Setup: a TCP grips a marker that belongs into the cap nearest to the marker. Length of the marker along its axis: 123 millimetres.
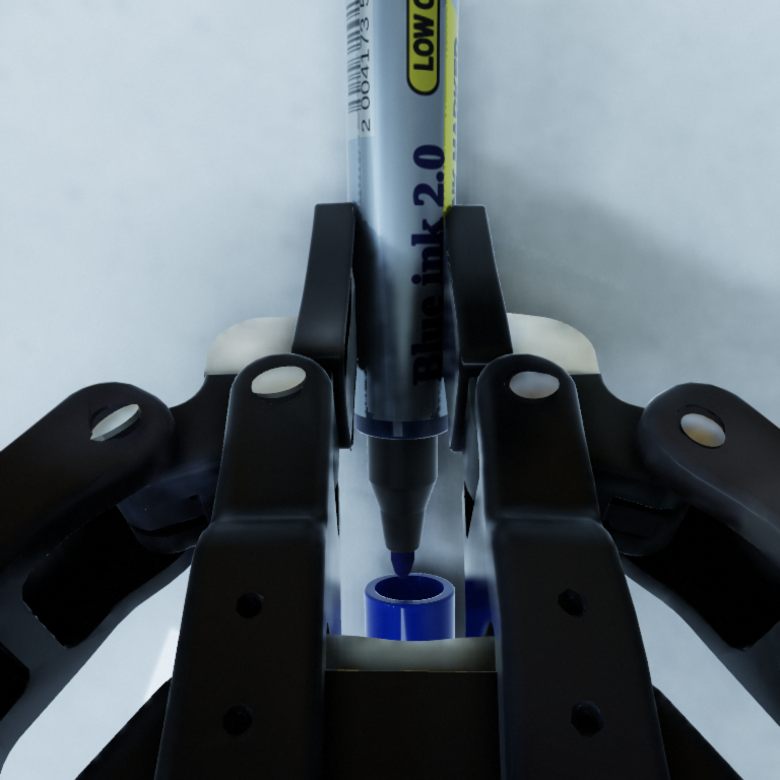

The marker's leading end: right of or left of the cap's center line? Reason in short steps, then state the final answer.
Leading end at (402, 577), cap at (409, 587)
Gap along the axis ≈ 2.3 mm
Pushed straight in, it lands at (402, 589)
Its miss has a component of 6.6 px left
Scale that way ≈ 5.12 px/mm
Offset = 6.6 / 5.12 = 1.3 mm
So: left
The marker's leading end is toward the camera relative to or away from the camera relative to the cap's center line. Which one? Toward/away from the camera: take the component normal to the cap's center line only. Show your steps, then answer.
Leading end at (402, 577), cap at (409, 587)
Gap along the axis ≈ 2.3 mm
Pushed straight in, it lands at (402, 589)
Its miss has a component of 2.0 px toward the camera
Scale that way ≈ 1.86 px/mm
Offset = 2.0 / 1.86 = 1.1 mm
So: toward
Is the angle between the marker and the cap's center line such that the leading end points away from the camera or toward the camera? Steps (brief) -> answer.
If it were straight, the marker would be seen about 70° from end-on
It's seen about 61° from end-on
Its tail end leans 70 - 61 = 9° toward the camera, so its leading end points away from the camera
So: away
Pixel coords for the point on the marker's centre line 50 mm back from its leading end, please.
(402, 321)
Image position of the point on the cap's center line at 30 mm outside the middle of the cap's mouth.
(407, 435)
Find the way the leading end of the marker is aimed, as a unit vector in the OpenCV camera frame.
[0.01, 0.97, 0.23]
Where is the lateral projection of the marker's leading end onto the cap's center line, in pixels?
(409, 575)
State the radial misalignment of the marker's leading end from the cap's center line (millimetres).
1.7 mm
